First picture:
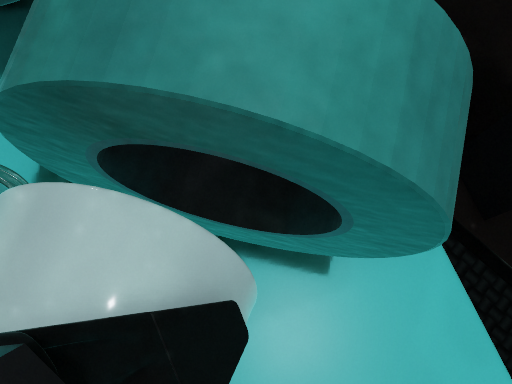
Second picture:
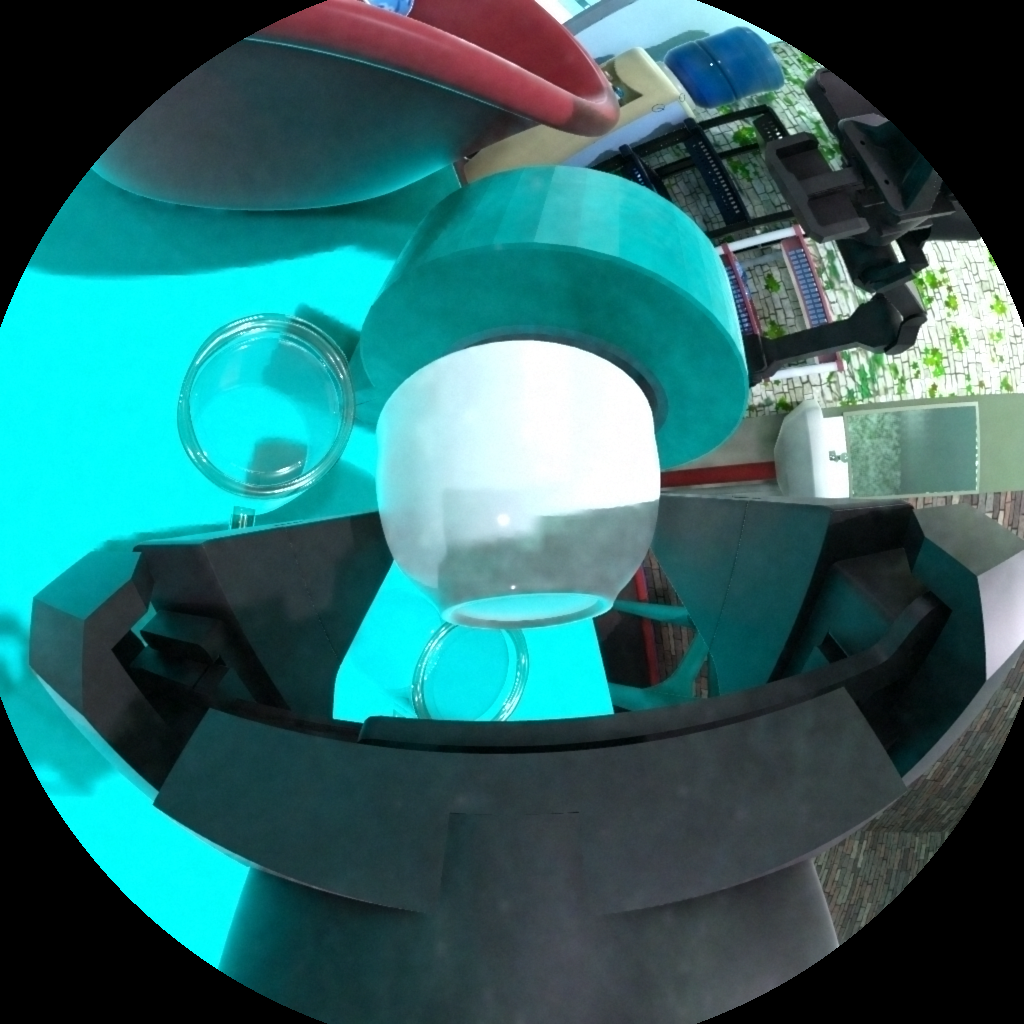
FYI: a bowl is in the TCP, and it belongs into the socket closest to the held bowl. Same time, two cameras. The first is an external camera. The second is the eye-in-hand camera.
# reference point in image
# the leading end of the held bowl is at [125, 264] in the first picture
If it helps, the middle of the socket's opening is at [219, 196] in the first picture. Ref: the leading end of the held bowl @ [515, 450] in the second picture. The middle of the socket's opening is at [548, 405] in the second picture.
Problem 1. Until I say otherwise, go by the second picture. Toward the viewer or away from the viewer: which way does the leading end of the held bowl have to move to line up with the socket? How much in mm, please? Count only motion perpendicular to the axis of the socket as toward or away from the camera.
Away, 23 mm
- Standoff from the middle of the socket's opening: 31 mm
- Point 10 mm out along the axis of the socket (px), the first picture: [211, 224]
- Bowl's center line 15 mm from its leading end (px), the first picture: [107, 309]
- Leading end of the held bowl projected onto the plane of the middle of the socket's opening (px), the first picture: [154, 170]
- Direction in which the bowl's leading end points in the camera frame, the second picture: [-0.05, -0.89, 0.46]

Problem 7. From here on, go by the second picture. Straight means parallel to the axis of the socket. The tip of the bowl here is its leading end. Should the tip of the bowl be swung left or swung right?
It should be swung right.

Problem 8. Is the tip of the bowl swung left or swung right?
It's swung left.
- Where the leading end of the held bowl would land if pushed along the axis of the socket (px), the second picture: [532, 368]
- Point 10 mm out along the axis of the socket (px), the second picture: [544, 428]

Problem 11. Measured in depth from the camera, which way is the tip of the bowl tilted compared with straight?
Away from the camera

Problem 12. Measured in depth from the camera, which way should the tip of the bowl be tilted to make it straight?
Toward the camera
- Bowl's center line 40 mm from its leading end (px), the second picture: [524, 579]

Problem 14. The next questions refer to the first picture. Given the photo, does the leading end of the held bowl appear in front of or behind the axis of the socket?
In front

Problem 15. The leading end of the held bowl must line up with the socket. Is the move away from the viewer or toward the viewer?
Away
